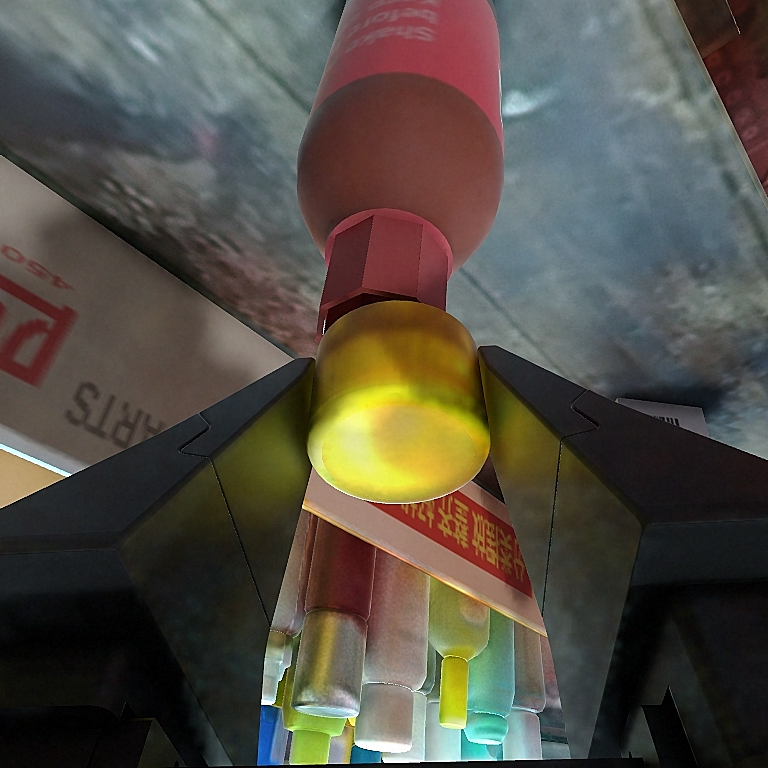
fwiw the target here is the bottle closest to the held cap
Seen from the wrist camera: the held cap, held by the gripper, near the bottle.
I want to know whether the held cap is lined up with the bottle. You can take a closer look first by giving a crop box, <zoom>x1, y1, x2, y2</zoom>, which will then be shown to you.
<zoom>260, 230, 520, 490</zoom>
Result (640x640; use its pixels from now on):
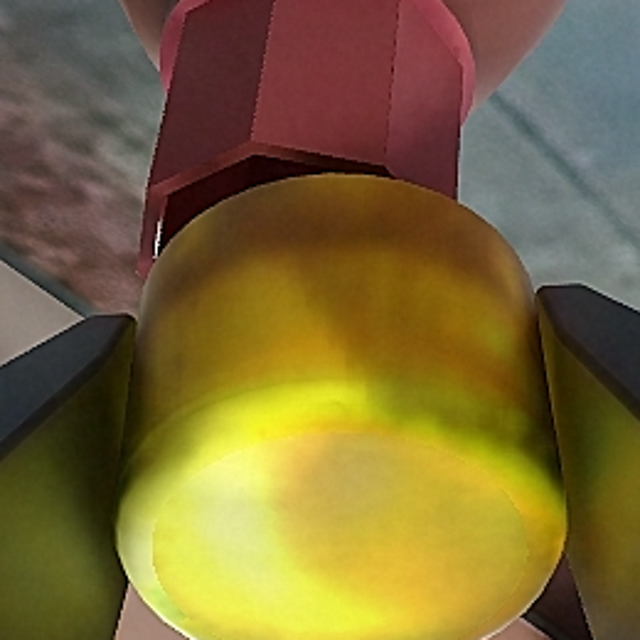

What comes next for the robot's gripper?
Tilt the held cap's back end 4° left and 8° to the far side, pivoting on its leading end. Shift the held cap 0.5 cm left and 0.1 cm to the near side. Then push it straight on.

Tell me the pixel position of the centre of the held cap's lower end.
(337, 316)

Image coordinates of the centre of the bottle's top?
(291, 259)

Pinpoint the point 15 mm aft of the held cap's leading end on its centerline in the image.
(338, 444)

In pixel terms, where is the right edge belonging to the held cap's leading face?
(525, 329)

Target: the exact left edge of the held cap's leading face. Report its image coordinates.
(146, 302)

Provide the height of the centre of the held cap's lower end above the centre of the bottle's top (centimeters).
0.5

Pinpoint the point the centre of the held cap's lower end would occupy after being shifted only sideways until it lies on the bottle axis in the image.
(285, 302)

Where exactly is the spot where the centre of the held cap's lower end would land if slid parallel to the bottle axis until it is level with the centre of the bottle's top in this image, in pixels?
(341, 274)
